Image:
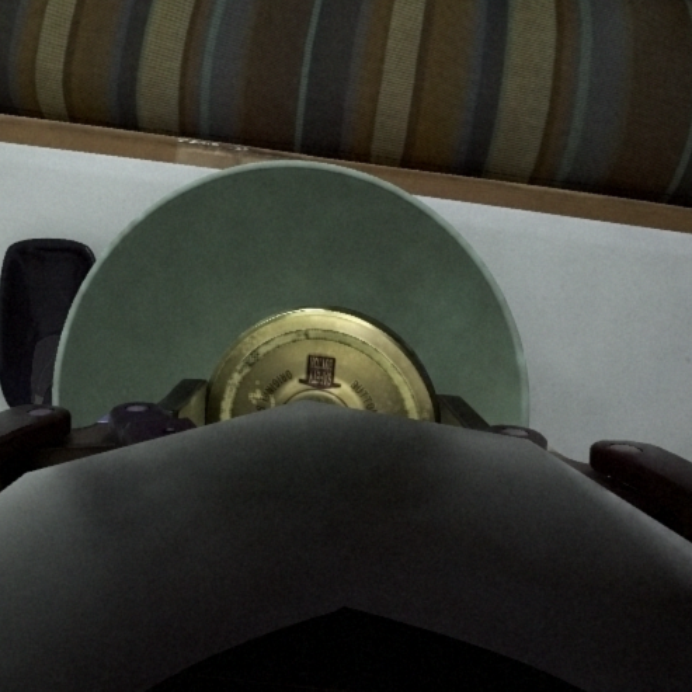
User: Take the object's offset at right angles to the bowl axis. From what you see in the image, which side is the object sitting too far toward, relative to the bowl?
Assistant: The right

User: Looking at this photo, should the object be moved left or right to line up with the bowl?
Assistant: It should be moved left.

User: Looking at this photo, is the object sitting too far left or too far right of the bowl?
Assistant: It's sitting too far right.

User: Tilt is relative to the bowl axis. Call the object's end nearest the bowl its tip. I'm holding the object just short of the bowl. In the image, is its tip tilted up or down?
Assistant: Up

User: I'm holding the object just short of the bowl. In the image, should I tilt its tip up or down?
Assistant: Down

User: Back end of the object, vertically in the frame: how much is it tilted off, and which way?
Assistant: 11°, down

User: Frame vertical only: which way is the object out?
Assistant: Toward the bottom

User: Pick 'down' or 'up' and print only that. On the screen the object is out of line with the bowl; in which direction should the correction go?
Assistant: up
